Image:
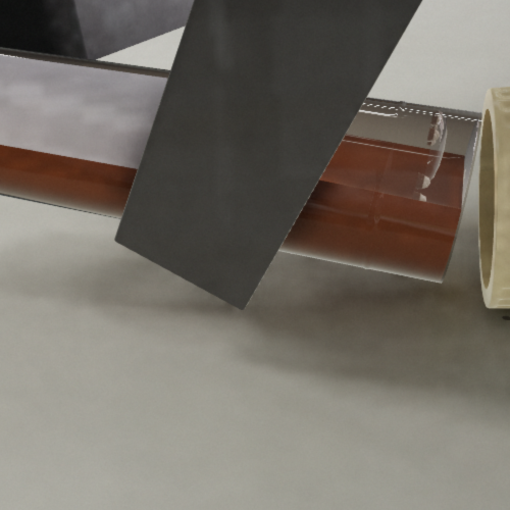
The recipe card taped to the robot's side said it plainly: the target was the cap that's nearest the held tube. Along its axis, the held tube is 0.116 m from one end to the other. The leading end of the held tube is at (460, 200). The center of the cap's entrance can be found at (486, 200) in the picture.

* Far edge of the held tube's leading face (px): (455, 200)
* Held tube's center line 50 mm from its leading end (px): (171, 149)
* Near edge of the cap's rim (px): (495, 199)
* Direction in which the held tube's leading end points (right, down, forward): [0.94, 0.22, -0.25]
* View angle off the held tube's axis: 87°
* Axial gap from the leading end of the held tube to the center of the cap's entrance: 3.8 mm
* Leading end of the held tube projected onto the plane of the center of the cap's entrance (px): (486, 199)
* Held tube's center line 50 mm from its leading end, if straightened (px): (168, 211)

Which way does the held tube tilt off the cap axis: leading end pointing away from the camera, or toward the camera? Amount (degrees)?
Away, 1°

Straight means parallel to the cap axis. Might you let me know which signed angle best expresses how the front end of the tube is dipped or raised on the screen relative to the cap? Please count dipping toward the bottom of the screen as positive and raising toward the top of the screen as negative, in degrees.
+13°

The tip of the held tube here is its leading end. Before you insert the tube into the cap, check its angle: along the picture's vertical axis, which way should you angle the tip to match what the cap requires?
Up
